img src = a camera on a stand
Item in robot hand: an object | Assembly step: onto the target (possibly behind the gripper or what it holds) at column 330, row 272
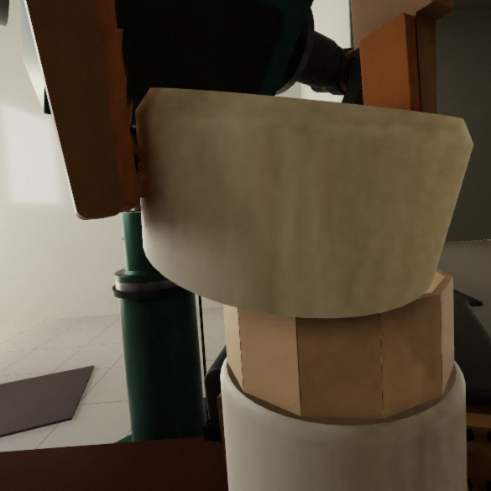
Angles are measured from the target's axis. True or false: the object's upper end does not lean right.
false

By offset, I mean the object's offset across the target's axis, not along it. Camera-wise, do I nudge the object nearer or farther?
farther

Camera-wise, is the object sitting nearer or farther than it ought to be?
nearer

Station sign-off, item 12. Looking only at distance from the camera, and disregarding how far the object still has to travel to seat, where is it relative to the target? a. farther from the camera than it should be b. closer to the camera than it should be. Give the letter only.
b

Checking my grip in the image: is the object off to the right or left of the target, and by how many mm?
Left, 8.2 mm

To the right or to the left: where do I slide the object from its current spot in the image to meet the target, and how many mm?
To the right, 8.2 mm

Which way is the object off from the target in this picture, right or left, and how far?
Left, 8.2 mm

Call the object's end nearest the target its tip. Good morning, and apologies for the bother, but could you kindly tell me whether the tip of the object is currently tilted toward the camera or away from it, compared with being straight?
Away

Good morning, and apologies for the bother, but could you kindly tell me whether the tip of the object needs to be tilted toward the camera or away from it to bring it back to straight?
Toward
